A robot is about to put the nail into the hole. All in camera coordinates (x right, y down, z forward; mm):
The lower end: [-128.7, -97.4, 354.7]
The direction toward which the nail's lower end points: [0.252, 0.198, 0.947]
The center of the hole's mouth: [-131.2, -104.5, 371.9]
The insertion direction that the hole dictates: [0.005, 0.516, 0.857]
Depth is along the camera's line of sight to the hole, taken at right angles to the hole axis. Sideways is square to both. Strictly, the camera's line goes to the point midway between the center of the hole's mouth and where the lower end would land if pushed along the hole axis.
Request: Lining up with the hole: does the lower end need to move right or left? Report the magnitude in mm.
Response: right, 4.2 mm
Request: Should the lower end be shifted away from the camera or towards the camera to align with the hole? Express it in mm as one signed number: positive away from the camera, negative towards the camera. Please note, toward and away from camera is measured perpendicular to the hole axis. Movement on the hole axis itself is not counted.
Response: 14.6
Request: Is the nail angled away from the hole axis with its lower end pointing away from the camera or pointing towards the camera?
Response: away
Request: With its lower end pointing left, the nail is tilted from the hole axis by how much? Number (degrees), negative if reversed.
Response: -21
